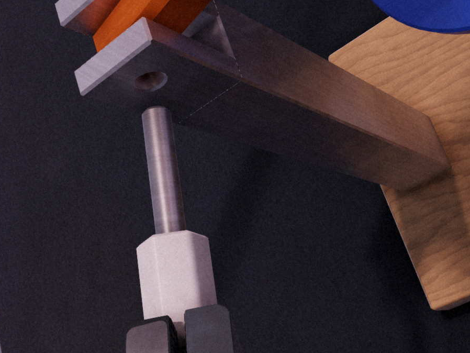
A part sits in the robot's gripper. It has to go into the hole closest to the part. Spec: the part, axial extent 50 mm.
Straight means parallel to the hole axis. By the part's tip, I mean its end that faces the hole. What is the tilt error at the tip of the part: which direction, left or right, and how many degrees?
Right, 9.3°

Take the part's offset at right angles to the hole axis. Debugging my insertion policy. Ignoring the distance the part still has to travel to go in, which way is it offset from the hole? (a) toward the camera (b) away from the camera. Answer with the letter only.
b

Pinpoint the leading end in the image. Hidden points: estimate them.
(155, 110)

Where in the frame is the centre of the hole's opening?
(149, 81)

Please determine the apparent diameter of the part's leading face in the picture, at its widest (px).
29

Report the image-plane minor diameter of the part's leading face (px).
13

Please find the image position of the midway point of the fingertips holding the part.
(187, 329)

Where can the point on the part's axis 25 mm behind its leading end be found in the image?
(170, 225)

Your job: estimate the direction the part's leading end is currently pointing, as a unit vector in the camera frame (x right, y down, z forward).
[-0.14, -0.95, 0.29]

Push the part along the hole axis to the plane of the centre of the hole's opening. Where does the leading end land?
(151, 95)
